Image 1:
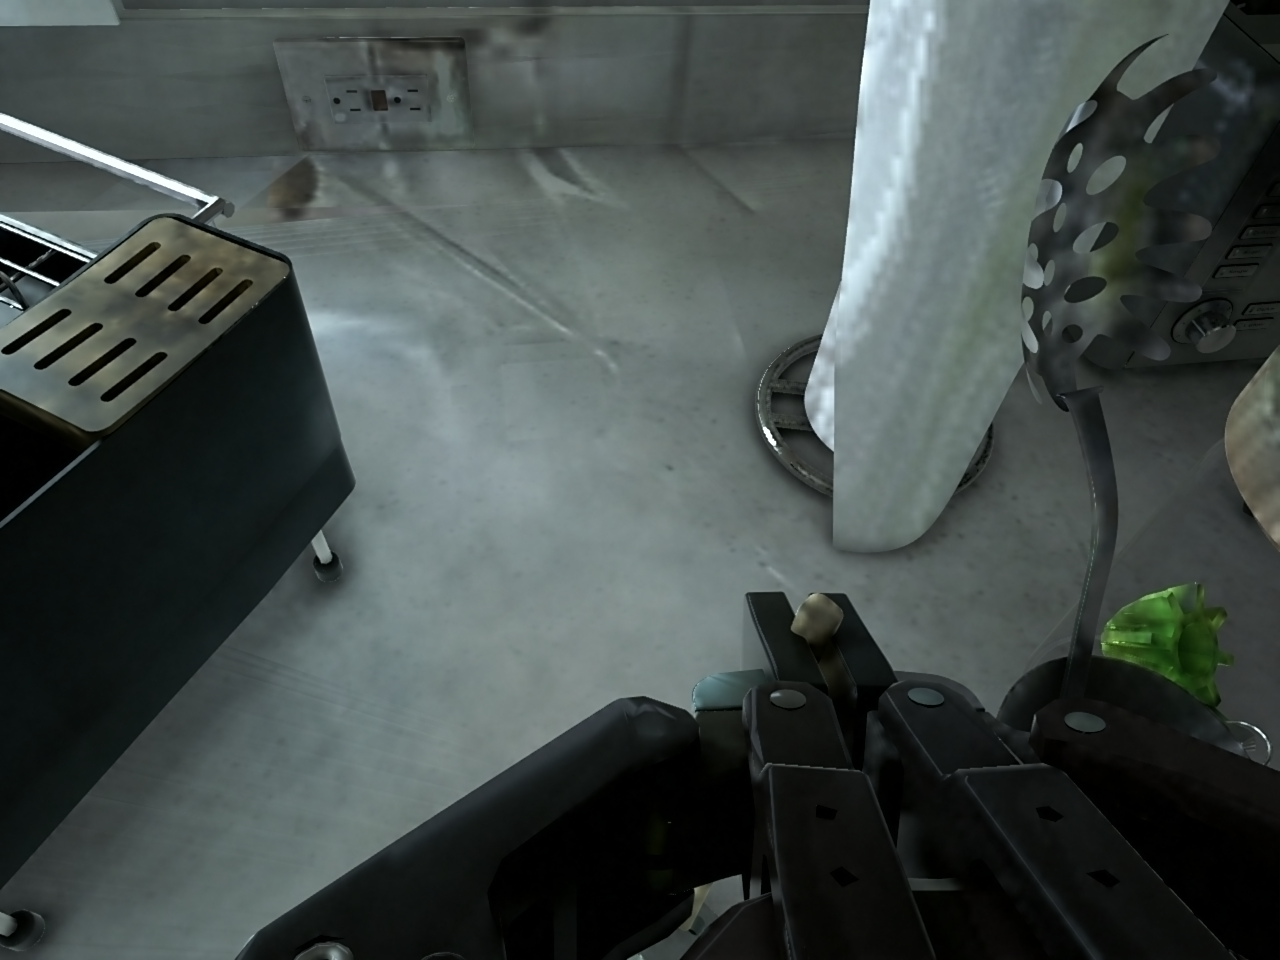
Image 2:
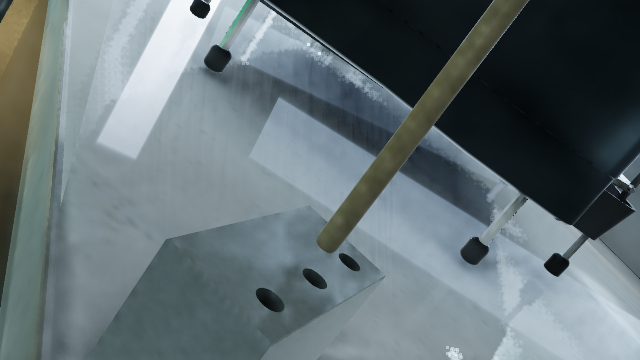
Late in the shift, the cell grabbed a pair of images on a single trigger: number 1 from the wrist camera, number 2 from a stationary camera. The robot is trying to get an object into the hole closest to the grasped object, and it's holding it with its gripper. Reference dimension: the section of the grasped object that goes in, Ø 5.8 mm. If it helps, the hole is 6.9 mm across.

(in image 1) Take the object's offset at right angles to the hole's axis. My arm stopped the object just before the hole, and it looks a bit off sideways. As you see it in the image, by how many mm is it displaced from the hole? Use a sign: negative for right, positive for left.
+5 mm
